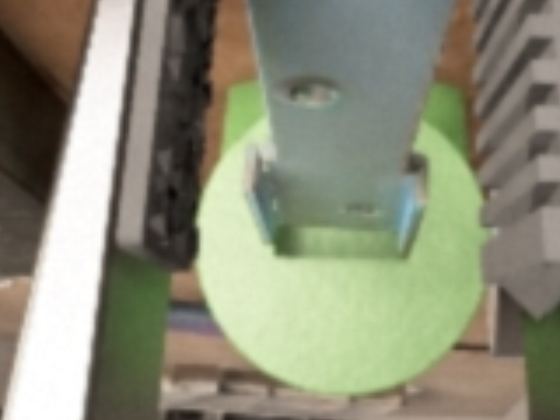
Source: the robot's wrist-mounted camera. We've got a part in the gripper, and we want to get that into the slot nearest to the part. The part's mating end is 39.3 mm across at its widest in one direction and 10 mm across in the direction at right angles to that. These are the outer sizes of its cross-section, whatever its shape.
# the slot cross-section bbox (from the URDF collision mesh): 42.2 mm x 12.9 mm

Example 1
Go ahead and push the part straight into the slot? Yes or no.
No. Tilt the part's tail end 11° toward the bottom of the picture, pivoting on its leading end. Twist it 3° counterclockwise, as seen from its tail end. Then slide it straight in.
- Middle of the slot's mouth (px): (341,237)
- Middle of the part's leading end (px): (337,233)
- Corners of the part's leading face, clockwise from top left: (268,210), (410,220), (409,257), (264,246)
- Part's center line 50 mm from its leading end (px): (338,179)
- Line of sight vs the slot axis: 2°
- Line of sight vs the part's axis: 13°
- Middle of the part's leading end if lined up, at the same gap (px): (340,233)
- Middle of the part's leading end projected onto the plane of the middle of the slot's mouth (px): (339,237)
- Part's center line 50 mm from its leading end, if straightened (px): (333,224)
